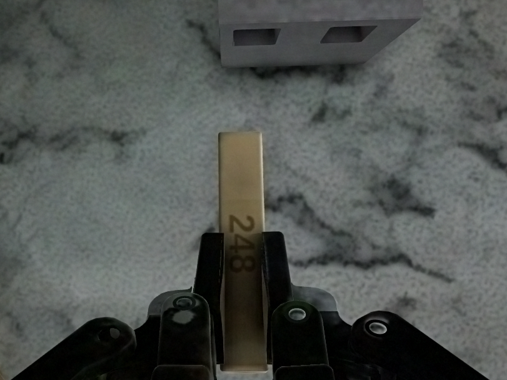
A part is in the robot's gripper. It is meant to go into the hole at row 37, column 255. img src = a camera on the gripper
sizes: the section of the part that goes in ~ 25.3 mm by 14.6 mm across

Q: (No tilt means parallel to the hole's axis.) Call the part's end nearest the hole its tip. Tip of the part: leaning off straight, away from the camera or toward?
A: Away
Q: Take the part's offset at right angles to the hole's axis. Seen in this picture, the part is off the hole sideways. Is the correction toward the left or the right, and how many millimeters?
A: Toward the right, 6.5 mm
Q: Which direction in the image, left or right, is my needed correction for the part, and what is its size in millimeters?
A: Right, 6.5 mm
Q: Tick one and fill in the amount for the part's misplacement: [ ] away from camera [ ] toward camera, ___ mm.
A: Toward camera, 12.3 mm
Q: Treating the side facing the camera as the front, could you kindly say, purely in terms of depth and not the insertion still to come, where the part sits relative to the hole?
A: In front of it
